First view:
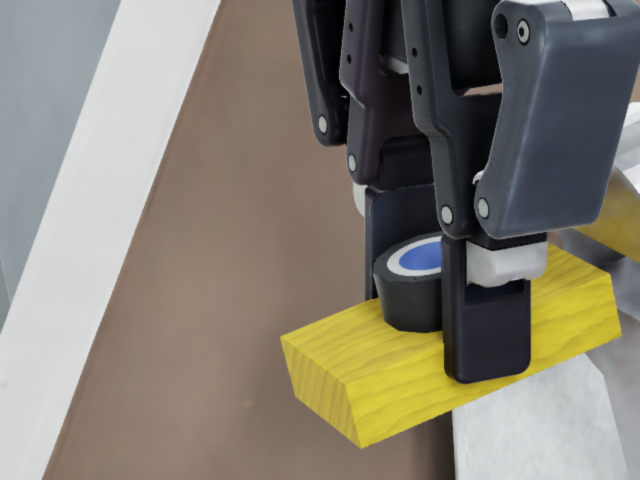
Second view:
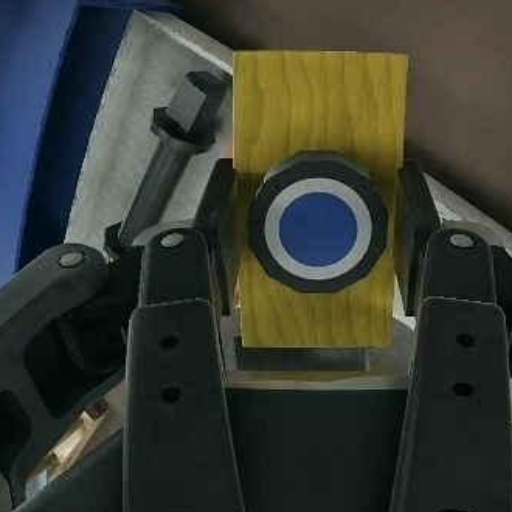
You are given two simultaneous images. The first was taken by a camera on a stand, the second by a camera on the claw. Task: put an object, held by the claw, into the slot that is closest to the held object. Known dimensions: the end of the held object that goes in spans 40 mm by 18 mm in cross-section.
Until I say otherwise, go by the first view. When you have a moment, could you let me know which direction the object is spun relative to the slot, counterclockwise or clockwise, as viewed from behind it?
Counterclockwise
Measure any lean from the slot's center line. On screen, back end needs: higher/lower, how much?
Lower, 2°
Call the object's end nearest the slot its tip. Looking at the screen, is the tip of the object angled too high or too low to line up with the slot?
Too low
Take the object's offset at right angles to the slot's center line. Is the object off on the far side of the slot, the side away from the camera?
Yes
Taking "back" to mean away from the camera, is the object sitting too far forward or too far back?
too far back
